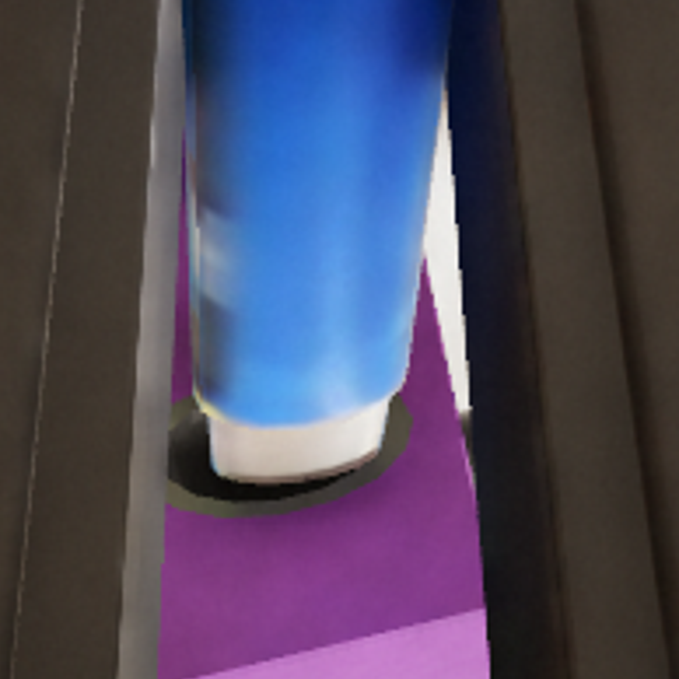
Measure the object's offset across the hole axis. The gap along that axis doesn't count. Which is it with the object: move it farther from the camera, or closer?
Move it farther from the camera, 3.1 mm.
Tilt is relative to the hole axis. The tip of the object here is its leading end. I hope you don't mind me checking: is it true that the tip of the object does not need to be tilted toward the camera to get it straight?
No
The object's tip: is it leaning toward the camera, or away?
away
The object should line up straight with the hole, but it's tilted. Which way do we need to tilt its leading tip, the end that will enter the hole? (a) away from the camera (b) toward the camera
b
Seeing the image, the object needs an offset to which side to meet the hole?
The left
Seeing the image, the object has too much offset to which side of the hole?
The right
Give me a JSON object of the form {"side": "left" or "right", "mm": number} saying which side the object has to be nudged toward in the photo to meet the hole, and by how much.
{"side": "left", "mm": 1.7}
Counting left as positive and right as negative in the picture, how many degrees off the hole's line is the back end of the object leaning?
-4°
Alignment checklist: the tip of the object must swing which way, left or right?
right
